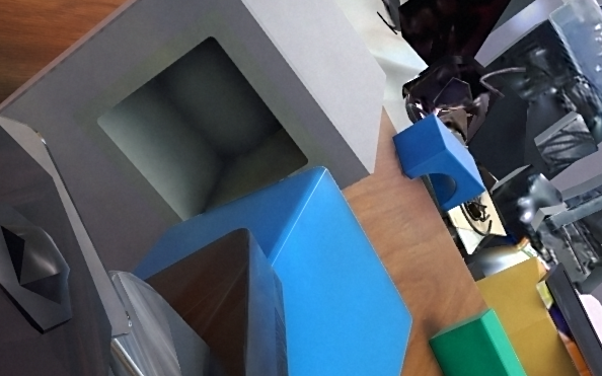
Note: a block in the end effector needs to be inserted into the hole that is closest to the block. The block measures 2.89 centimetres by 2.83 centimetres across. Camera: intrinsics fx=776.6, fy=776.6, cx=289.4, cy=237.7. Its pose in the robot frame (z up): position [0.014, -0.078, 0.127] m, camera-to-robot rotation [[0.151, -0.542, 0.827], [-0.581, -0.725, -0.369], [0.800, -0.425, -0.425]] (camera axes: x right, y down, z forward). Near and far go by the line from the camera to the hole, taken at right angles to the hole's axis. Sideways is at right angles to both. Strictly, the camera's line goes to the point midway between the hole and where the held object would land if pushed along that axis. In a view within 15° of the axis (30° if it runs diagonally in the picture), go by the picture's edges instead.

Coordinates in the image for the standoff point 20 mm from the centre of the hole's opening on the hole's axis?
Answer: (172, 193)
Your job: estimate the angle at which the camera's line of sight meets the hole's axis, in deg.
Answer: 30.1
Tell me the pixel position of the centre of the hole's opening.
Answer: (201, 141)
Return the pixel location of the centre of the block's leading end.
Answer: (289, 271)
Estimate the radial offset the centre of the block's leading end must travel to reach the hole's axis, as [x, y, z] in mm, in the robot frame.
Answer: [0.0, 15.3, -16.4]
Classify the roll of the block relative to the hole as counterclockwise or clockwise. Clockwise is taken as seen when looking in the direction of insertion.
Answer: Clockwise
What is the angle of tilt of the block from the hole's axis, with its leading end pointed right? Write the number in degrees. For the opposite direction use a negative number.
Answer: 7.3
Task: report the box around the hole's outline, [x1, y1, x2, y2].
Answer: [94, 34, 310, 232]
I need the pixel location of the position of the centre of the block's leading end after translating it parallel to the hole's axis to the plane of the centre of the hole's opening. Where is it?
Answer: (318, 162)
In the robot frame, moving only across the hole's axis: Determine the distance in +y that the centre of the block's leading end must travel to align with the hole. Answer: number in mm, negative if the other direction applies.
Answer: 15.3
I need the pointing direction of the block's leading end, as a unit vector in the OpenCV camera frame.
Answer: [0.28, -0.52, 0.81]
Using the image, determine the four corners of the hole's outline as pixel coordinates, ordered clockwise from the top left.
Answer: (94, 120), (212, 34), (310, 162), (193, 232)
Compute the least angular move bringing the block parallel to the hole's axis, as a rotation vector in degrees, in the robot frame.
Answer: [0, 6, 5]
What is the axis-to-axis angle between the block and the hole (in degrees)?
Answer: 7.6
